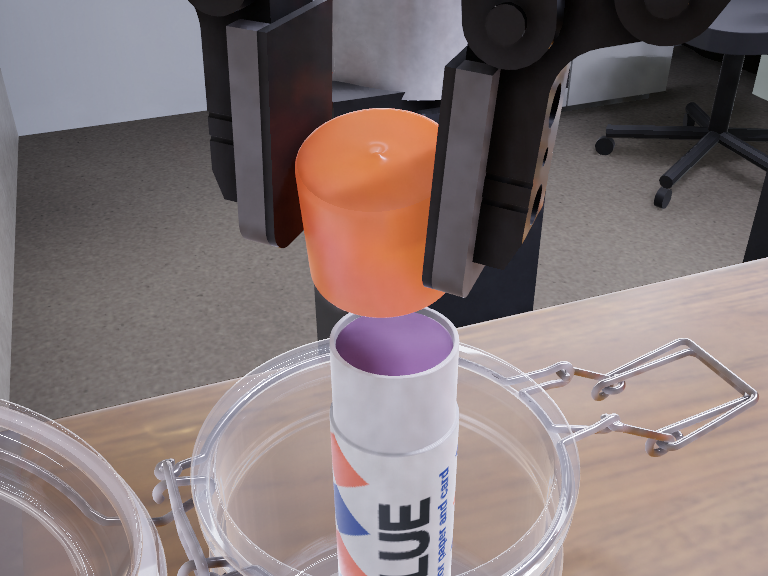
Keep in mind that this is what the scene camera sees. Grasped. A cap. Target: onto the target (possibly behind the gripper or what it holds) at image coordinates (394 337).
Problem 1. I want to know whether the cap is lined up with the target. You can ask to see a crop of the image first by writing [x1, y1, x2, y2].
[230, 10, 620, 400]
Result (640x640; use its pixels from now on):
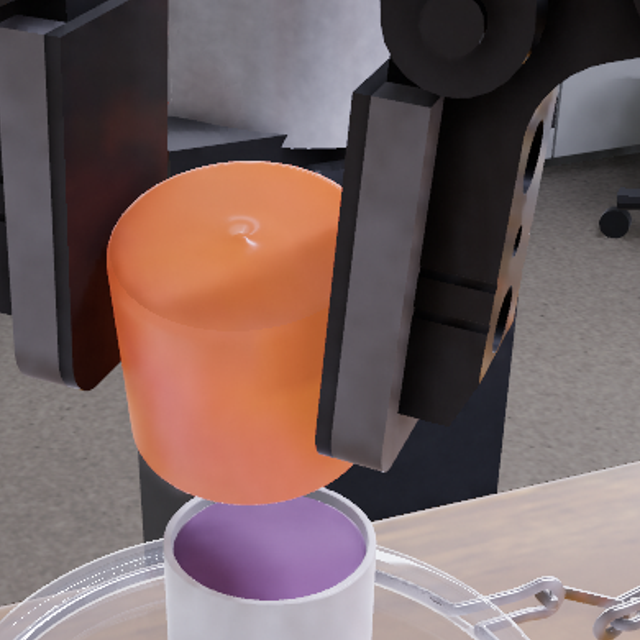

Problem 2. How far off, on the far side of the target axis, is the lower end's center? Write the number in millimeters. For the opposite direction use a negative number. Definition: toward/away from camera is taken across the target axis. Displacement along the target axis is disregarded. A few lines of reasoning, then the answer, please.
Lower end at [253, 411], target at [269, 537]
Gap along the axis ≈ 16.6 mm
Pushed straight on, it lands at [254, 532]
Its miss has a component of 5.1 px further from the camera
Scale that way ≈ 5.04 px/mm
Offset = 5.1 / 5.04 = 1.0 mm
So: 1.0

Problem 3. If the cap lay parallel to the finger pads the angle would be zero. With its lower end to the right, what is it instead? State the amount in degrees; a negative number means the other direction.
0

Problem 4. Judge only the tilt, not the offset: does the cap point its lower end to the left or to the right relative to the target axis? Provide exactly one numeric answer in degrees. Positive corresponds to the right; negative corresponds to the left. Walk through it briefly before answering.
Lower end at [253, 411]
20 mm back along its center line: [243, 275]
If it were straight, that would be at [251, 246]
The difference has a component of 8.0 px to the left
At about 9.81 px/mm, that's 8.0 / 9.81 = 0.8 mm
Its rear end leans asin(0.8 / 20) = 2° that way, so its lower end points to the right
So: 2

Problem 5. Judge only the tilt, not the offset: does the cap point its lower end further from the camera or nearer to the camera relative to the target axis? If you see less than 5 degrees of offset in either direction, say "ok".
Further

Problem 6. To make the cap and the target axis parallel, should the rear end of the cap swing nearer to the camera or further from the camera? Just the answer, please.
Further
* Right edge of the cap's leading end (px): [375, 407]
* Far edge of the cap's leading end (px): [251, 328]
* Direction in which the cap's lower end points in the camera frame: [0.05, 0.66, 0.75]
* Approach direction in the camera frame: [0.01, 0.84, 0.55]
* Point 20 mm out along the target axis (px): [269, 390]
